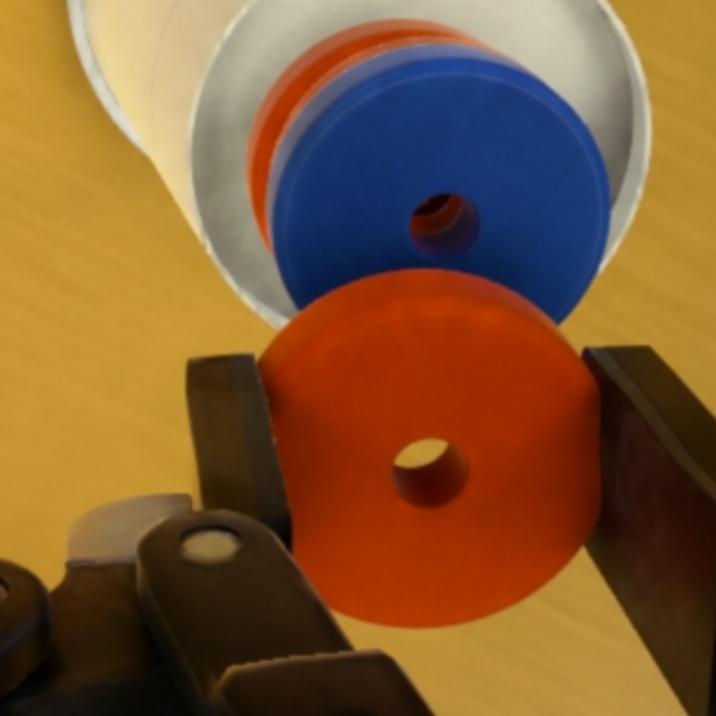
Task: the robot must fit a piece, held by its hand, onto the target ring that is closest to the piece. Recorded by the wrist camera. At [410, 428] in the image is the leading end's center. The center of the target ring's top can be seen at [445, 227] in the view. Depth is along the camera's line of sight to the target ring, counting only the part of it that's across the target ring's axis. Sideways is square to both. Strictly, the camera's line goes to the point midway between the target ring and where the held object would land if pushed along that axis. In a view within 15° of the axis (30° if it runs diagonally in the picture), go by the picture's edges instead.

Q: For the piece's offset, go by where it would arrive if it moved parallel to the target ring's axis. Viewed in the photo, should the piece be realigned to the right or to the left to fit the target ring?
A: Right
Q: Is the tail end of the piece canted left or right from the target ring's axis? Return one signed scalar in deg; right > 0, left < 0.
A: -0.7
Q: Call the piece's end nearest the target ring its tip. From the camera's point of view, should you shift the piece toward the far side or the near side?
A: The near side
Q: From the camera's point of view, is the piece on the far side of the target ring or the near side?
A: The far side
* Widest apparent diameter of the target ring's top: 342 px
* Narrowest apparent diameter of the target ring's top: 311 px
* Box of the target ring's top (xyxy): [277, 63, 612, 382]
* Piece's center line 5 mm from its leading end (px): [420, 451]
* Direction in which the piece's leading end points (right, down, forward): [0.00, -0.30, 0.96]
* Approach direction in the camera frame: [-0.01, -0.29, 0.96]
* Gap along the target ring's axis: 11.7 mm
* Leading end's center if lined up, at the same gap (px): [471, 266]
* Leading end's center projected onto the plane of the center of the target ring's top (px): [389, 380]
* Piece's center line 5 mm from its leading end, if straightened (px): [420, 451]
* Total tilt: 0.7°
